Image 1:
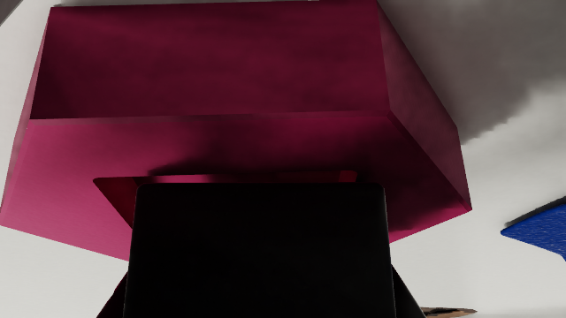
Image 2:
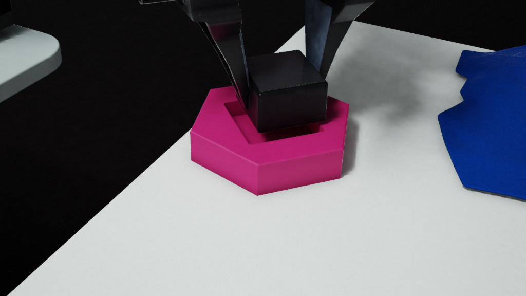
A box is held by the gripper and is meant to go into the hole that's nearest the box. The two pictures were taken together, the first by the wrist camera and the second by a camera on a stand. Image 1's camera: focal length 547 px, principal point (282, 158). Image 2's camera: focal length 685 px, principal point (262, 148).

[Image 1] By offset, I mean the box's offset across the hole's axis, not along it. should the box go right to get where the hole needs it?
no
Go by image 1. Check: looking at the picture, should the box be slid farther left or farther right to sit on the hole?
Farther left
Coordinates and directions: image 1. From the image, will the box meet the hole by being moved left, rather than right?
Yes
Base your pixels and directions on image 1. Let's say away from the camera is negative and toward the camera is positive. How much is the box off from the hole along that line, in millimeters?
+5.2 mm
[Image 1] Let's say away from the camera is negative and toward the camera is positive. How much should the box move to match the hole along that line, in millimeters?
-5.2 mm
